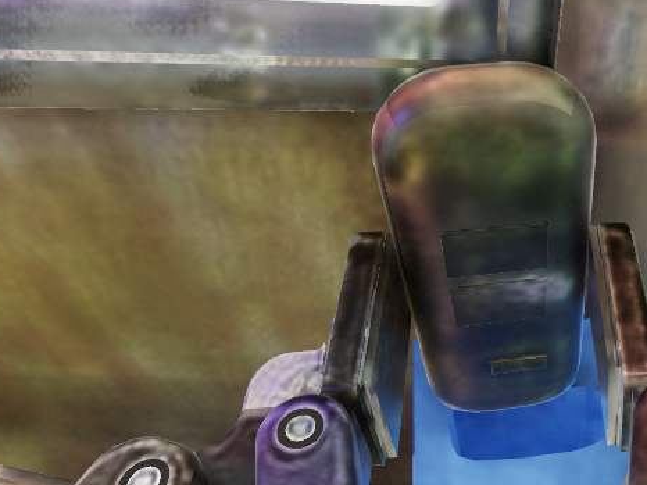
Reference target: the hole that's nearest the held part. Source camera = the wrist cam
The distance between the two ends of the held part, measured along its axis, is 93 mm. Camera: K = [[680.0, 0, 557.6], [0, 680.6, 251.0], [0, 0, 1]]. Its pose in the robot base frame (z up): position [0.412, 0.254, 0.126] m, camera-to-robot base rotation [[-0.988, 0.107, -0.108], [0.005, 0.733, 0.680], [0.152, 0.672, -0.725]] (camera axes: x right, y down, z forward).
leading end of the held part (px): (506, 394)
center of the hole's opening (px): (531, 423)
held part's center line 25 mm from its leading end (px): (501, 337)
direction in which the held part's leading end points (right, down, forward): [-0.01, 0.66, 0.75]
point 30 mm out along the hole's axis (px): (526, 345)
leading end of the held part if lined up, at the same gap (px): (530, 416)
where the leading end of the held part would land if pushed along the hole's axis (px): (507, 401)
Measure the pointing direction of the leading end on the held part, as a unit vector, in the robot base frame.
[0.00, 0.99, -0.11]
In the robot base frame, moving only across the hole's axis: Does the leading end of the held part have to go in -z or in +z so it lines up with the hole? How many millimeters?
7.4 mm +z
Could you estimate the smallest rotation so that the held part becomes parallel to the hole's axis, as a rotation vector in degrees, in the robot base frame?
[6, 0, 0]
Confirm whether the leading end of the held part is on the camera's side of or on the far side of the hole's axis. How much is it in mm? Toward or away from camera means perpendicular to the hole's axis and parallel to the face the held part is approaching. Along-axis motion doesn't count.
7.1 mm to the far side
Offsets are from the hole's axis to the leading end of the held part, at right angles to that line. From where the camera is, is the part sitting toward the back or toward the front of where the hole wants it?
back
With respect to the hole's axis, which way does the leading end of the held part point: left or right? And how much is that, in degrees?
0 degrees
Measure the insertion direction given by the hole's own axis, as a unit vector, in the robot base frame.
[0.00, 1.00, 0.00]
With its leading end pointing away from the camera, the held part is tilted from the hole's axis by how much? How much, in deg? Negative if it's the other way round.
6
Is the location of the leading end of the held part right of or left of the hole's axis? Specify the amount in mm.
5.4 mm left
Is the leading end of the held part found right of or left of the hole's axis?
left
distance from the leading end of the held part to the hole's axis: 9.0 mm
